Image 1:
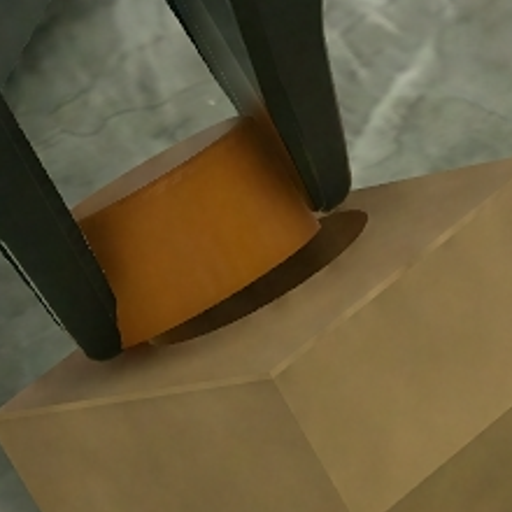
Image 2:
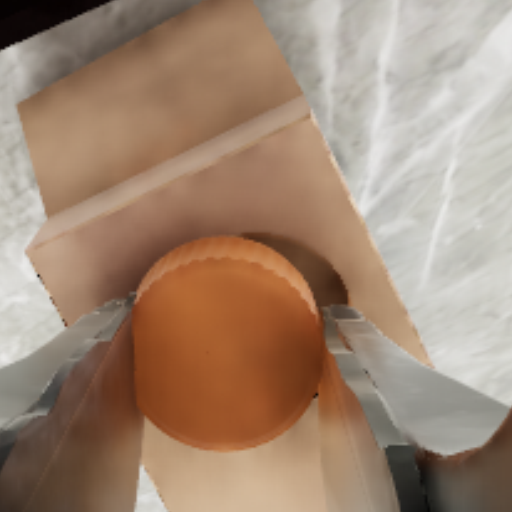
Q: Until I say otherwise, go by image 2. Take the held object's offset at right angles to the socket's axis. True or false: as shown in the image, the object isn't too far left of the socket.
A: False
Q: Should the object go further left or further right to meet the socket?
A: right
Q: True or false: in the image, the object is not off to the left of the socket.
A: False
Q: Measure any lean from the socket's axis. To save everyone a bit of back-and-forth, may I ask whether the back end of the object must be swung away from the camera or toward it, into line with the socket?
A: Away
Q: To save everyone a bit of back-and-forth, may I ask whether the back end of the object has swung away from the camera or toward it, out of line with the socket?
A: Toward
